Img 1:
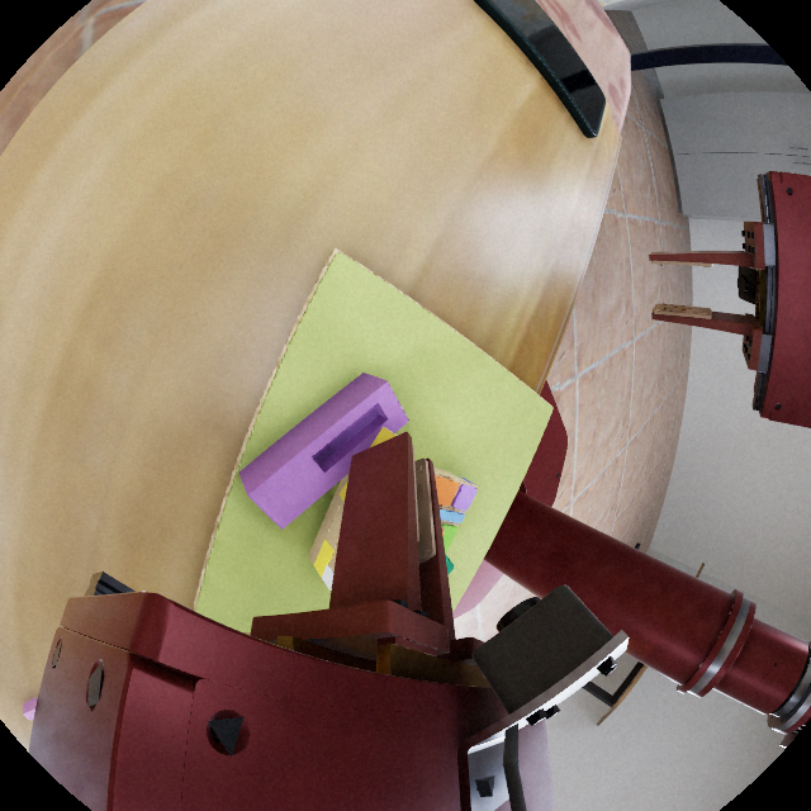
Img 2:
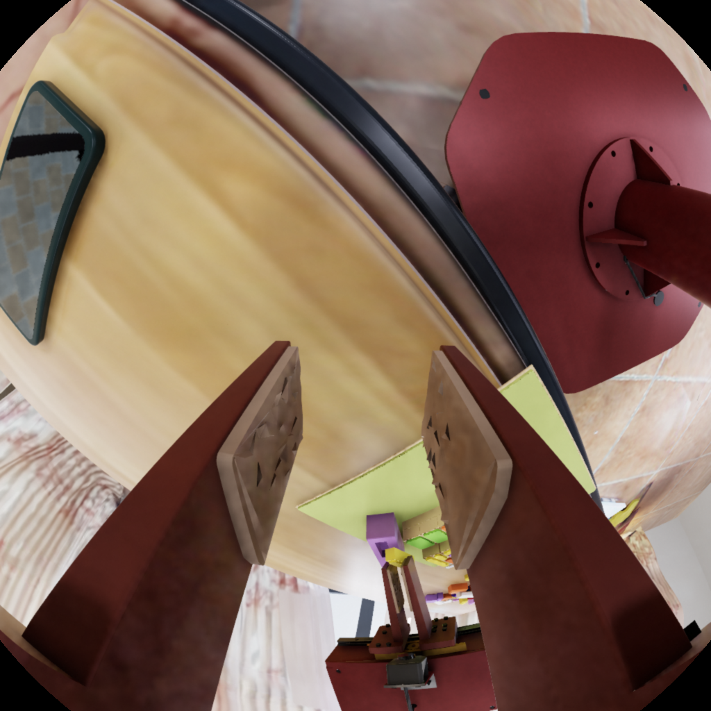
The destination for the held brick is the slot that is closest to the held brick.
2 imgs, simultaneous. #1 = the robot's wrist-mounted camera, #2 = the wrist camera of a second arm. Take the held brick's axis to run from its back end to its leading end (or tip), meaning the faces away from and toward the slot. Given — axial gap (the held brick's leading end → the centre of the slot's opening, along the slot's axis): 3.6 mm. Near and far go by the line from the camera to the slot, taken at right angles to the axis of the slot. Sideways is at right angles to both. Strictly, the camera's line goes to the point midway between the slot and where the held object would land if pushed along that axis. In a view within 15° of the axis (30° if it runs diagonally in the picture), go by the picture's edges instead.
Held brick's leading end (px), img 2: [400, 553]
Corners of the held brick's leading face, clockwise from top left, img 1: [383, 426], [397, 435], [353, 501], [338, 494]

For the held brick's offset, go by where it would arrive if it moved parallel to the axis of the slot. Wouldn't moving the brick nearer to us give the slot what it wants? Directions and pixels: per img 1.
Yes

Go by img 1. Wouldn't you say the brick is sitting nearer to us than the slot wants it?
No
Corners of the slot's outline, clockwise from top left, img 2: [374, 542], [386, 541], [392, 556], [382, 557]
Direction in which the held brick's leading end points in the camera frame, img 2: [0.00, -0.58, 0.82]
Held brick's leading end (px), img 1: [368, 464]
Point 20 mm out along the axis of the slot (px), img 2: [384, 573]
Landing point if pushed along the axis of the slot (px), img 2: [399, 549]
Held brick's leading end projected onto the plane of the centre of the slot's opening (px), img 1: [363, 461]
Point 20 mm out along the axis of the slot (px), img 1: [376, 456]
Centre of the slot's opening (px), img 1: [351, 437]
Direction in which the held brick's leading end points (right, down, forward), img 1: [-0.51, -0.28, 0.81]

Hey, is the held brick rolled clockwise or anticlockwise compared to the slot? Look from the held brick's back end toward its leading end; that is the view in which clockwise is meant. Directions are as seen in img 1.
Anticlockwise

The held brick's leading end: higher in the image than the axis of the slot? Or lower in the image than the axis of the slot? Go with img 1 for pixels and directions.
Lower
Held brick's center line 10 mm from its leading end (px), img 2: [400, 564]
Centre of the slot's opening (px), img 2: [384, 550]
